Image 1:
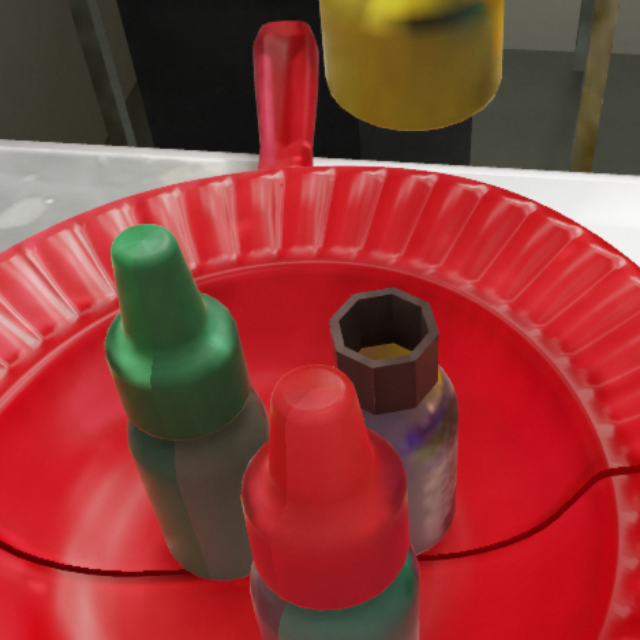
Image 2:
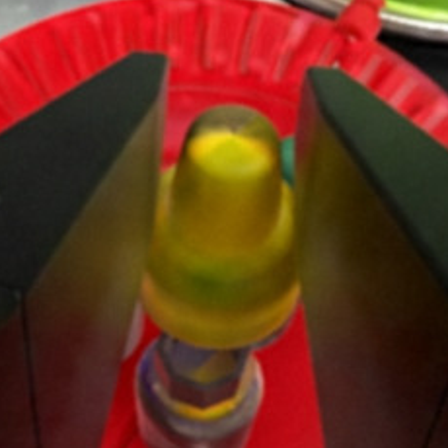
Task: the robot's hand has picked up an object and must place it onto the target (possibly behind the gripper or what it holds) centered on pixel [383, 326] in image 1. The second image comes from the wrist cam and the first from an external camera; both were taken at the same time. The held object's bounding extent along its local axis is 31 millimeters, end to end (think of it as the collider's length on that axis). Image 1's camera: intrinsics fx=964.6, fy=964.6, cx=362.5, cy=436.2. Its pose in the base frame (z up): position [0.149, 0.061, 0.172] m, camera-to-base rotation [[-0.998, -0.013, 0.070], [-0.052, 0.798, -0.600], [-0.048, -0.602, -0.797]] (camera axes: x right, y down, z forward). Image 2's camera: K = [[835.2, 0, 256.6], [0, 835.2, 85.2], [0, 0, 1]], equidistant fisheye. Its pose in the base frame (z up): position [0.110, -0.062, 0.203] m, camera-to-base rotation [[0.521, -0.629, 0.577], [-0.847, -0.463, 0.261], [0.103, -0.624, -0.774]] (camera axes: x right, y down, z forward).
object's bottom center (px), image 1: [413, 81]
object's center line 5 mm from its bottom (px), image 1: [412, 42]
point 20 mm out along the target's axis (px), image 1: [378, 222]
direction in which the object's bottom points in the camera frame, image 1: [0.05, 0.60, 0.80]
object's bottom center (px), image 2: [215, 277]
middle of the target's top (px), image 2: [203, 346]
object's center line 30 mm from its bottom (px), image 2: [234, 142]
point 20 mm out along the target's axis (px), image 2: [209, 299]
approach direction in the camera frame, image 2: [-0.10, 0.62, 0.77]
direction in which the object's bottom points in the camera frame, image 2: [-0.10, 0.63, 0.77]
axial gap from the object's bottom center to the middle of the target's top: 39.1 mm
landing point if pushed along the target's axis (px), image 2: [202, 375]
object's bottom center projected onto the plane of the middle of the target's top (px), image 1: [414, 313]
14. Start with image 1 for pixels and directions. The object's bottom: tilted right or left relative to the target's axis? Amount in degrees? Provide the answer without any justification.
right, 0.3°
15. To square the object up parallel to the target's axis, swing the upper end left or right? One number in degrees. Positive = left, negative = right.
-0.3
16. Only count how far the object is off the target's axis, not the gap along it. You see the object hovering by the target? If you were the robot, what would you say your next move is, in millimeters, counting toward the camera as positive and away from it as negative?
+2.5 mm
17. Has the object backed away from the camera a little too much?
Yes
